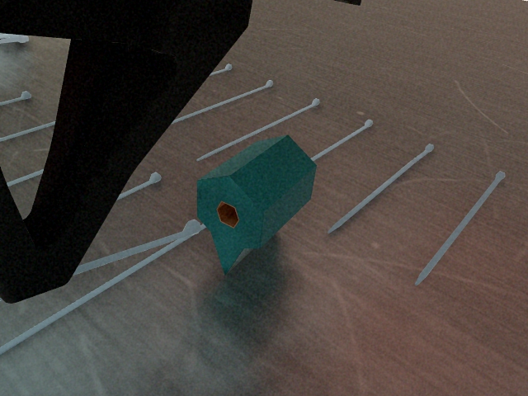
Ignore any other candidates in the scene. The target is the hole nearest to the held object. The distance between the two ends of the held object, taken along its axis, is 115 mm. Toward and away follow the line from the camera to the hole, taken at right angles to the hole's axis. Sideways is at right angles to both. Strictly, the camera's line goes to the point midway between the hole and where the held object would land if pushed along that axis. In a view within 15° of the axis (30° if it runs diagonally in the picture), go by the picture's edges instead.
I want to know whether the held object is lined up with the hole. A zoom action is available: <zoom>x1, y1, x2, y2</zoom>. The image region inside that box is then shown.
<zoom>110, 140, 290, 320</zoom>
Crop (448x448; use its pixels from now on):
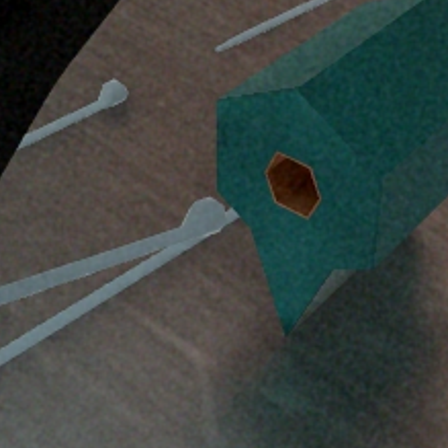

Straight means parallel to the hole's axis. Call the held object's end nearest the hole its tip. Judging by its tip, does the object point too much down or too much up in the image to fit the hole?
down

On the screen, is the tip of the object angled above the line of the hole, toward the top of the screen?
No

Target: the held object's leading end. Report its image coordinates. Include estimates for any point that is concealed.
[221, 211]

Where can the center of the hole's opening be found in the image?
[292, 185]

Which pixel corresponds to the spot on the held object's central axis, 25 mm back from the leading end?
[59, 266]

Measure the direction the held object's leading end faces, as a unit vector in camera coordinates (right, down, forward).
[0.62, -0.20, 0.76]

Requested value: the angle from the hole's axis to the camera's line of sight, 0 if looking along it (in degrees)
50°

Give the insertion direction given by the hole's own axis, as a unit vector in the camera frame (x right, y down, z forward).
[0.54, -0.45, 0.71]

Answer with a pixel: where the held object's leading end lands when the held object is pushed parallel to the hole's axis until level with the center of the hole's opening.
[282, 164]

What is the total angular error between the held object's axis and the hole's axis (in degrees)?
16°
